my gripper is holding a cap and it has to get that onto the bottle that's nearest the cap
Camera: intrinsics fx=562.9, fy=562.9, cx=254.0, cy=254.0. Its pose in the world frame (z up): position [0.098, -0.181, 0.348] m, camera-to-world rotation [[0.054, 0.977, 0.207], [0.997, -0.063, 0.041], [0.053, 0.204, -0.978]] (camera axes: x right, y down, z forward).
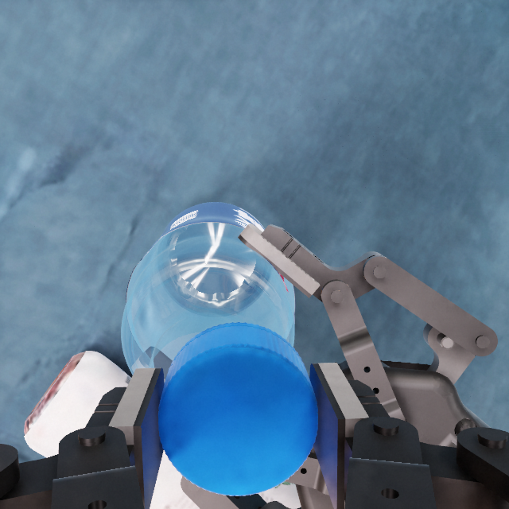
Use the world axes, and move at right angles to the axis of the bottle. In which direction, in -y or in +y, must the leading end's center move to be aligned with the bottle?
-y

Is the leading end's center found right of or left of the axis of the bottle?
Right

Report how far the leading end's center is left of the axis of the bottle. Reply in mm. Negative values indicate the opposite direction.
-10

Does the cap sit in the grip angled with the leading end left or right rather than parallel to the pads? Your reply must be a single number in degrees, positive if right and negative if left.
0

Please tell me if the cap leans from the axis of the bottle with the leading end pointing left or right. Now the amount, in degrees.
Right, 1°

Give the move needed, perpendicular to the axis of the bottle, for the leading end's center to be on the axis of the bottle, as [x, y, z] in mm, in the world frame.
[0.0, -9.6, 0.0]

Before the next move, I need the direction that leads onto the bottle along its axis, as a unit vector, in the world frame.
[0.00, 0.00, -1.00]

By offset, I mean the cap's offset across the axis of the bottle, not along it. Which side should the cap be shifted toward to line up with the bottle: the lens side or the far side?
the far side
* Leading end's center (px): (237, 391)
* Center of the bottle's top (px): (203, 388)
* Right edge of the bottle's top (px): (262, 387)
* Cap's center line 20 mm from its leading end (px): (238, 423)
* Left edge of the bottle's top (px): (144, 388)
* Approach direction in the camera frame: [-0.05, -0.20, 0.98]
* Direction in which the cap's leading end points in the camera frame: [-0.05, -0.16, 0.99]
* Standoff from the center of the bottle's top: 4 mm
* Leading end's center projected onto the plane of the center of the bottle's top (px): (237, 385)
